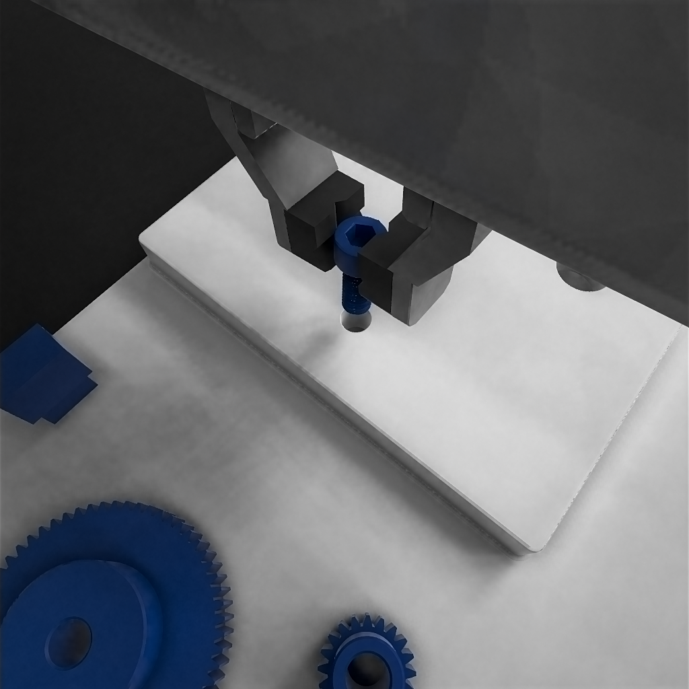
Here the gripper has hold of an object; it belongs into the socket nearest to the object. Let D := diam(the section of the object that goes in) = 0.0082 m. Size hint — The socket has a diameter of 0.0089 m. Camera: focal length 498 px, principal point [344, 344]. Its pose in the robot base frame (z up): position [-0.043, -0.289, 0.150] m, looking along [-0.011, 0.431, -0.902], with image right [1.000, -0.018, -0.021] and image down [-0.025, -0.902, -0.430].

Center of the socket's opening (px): [355, 318]
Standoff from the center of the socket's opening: 9.3 mm
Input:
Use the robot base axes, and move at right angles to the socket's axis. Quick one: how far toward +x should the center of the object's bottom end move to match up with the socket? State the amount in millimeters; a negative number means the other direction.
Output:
-0.2
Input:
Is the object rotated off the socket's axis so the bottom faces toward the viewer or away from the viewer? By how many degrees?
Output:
Toward, 4.1 deg
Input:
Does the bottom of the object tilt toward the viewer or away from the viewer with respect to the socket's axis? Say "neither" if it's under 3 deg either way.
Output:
Toward
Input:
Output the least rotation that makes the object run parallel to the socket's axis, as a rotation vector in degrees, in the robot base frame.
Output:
[4, -2, 0]
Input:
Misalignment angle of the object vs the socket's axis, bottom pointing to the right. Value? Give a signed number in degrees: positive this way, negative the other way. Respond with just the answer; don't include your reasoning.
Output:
-2.4
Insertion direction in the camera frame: [0.02, 0.43, 0.90]
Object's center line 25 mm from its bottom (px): [361, 244]
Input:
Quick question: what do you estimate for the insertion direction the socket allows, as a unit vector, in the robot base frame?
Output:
[0.00, 0.00, -1.00]
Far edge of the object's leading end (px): [356, 291]
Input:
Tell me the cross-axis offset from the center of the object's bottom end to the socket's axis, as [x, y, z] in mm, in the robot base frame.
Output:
[-0.2, 0.4, 0.0]
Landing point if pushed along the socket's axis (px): [356, 319]
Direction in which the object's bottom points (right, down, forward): [-0.02, 0.49, 0.87]
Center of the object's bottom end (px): [356, 303]
